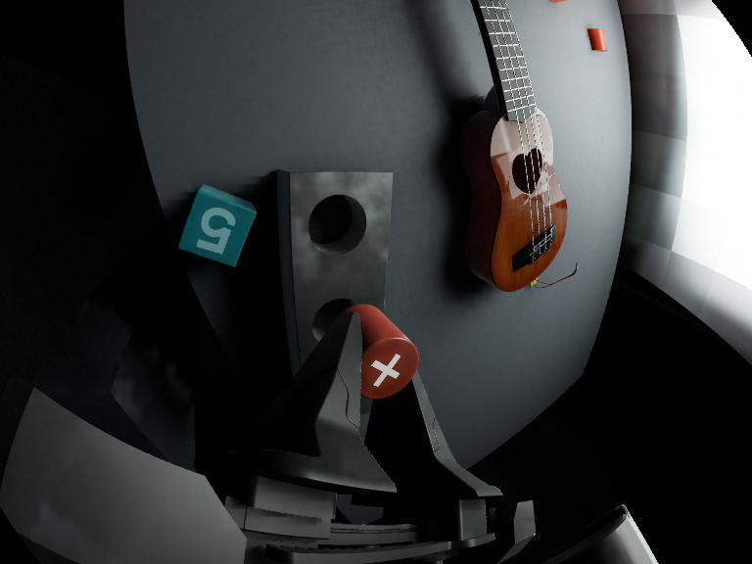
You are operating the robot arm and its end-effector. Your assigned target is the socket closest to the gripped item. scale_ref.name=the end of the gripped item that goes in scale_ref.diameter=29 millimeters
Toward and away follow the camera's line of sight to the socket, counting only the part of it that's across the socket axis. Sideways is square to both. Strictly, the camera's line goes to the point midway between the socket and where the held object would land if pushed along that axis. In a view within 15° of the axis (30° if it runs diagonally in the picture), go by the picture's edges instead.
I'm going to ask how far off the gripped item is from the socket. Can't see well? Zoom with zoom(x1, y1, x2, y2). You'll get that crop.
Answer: zoom(250, 240, 410, 400)
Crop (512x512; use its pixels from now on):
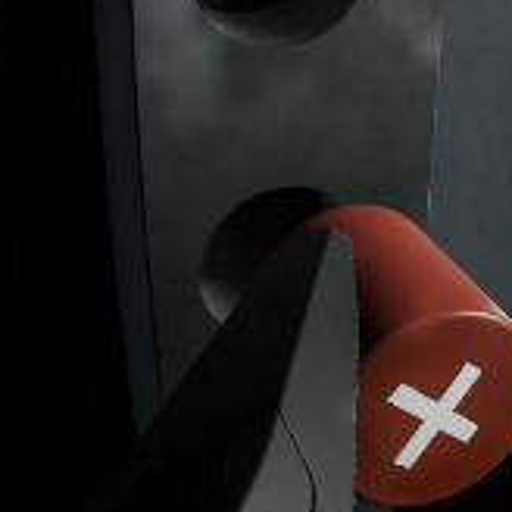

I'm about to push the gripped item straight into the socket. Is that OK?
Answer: Not yet. Swing the gripped item's tail end 4.3 degrees away from the camera, pivoting on its leading end. Shift the gripped item 5.4 mm left and 7.5 mm away from the camera. Then push it straight in.
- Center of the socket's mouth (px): (282, 265)
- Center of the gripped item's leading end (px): (345, 293)
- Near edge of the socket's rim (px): (238, 205)
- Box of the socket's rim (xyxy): [199, 186, 360, 336]
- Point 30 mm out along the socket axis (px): (352, 365)
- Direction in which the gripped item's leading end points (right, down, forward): [-0.42, -0.32, 0.85]
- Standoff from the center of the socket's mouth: 24.7 mm
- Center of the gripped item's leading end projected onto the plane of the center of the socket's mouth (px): (287, 217)
